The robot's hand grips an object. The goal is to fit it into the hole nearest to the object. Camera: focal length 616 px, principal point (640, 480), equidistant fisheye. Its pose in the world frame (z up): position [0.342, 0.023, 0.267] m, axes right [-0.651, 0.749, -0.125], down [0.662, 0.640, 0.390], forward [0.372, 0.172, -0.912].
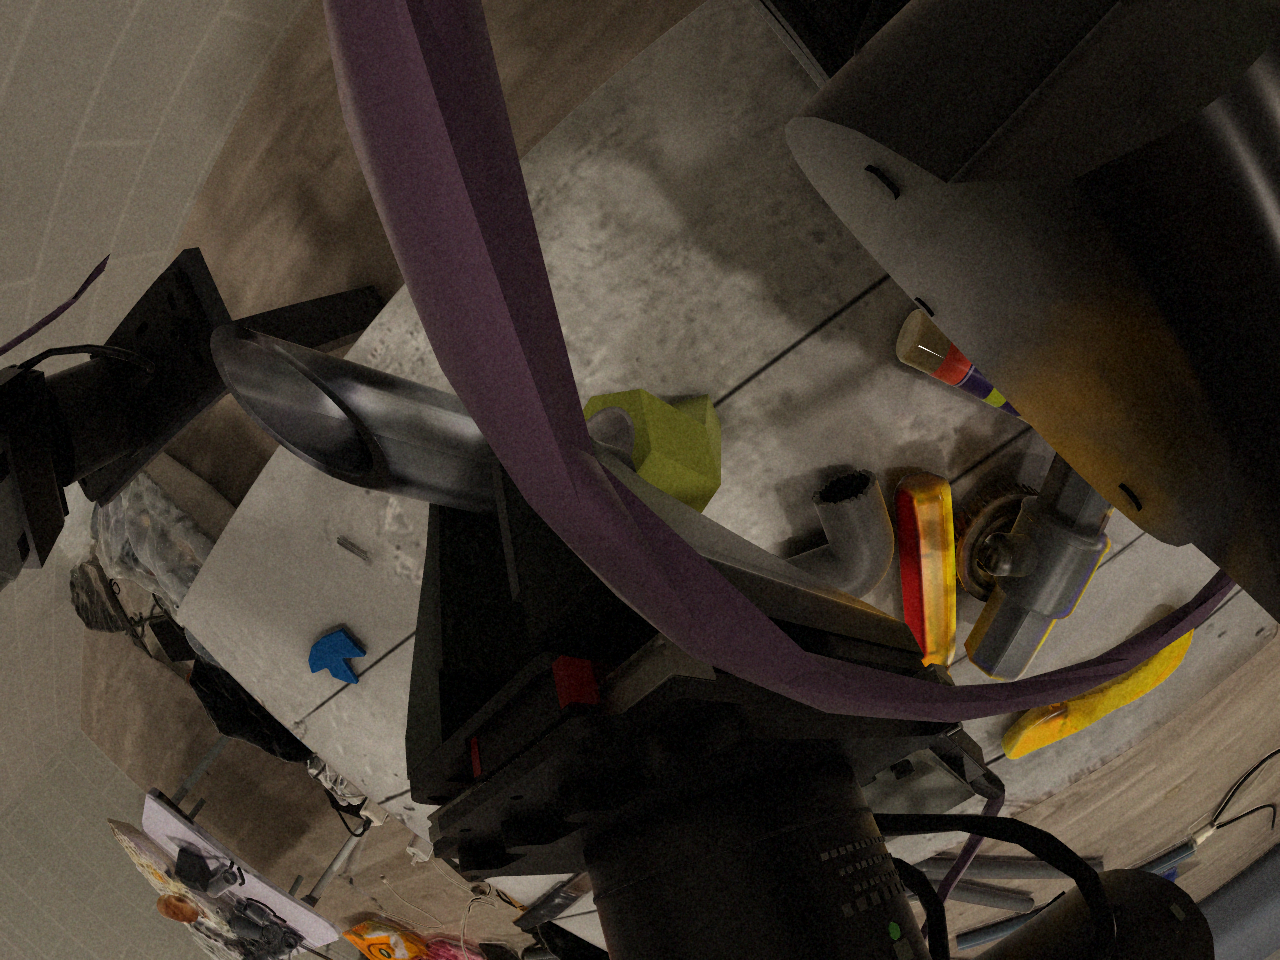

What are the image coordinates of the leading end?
(605, 491)
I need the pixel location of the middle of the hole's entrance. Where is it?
(598, 452)
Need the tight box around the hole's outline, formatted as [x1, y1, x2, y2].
[569, 411, 630, 495]
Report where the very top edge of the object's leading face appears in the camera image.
(620, 448)
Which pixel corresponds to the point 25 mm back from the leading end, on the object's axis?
(533, 472)
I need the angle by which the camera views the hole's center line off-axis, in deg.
54
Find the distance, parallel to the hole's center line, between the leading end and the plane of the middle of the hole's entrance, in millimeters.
5.8 mm
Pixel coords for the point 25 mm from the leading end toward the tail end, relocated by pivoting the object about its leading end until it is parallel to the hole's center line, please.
(535, 462)
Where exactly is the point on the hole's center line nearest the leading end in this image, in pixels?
(584, 446)
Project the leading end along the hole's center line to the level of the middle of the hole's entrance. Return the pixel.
(620, 497)
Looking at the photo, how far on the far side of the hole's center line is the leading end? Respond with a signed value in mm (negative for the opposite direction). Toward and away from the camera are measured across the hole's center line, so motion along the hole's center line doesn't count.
-18.4
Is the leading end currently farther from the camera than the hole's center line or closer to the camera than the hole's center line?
closer
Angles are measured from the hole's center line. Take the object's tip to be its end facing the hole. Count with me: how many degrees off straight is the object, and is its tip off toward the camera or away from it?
2 degrees, away from the camera.
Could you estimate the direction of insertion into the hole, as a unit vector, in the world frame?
[0.00, 0.83, -0.56]
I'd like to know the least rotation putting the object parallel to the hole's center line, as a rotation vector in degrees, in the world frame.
[5, -2, -3]
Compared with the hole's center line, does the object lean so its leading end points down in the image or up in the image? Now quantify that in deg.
6° up
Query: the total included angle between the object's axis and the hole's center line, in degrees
6
